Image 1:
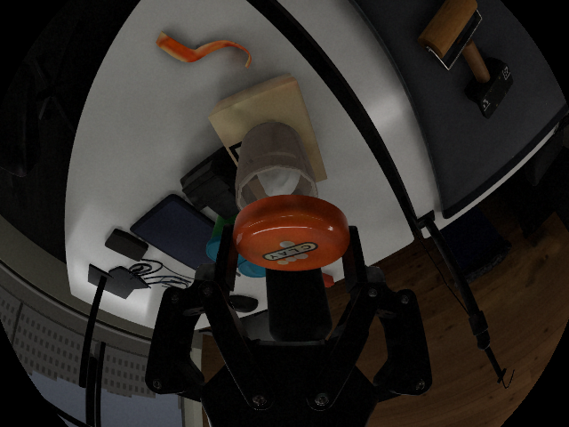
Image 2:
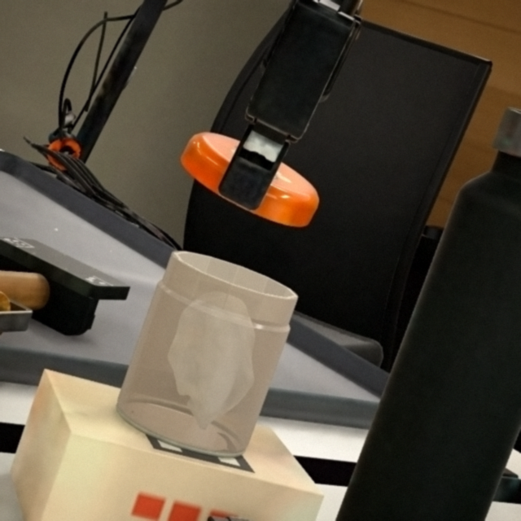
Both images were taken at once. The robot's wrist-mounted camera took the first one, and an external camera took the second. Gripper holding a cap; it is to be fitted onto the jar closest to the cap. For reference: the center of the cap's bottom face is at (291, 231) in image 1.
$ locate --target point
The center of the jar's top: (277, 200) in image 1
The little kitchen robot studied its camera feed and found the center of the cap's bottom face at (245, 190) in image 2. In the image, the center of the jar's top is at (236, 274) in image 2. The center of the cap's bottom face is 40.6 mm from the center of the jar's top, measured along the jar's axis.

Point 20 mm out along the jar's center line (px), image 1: (279, 218)
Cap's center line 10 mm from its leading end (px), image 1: (291, 244)
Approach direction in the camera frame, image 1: [-0.10, -0.71, 0.69]
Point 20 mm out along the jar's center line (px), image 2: (249, 237)
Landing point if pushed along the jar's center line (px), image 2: (218, 266)
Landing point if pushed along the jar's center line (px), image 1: (285, 190)
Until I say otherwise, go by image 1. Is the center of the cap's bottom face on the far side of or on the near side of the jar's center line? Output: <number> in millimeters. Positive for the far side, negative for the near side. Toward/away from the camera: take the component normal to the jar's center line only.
-9
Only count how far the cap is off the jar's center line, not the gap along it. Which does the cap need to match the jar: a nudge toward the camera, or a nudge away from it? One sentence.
It needs a nudge away from the camera.
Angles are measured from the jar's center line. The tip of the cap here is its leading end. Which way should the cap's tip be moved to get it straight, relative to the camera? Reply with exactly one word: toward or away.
away
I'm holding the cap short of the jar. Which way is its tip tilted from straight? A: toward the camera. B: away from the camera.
A
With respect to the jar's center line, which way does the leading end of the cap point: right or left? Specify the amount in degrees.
Right, 8°
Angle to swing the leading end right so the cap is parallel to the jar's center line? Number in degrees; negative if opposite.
-8
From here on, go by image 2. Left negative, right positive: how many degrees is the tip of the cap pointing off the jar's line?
-8°
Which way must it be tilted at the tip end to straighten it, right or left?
right
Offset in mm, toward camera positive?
-6 mm
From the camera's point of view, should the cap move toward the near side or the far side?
Toward the near side.
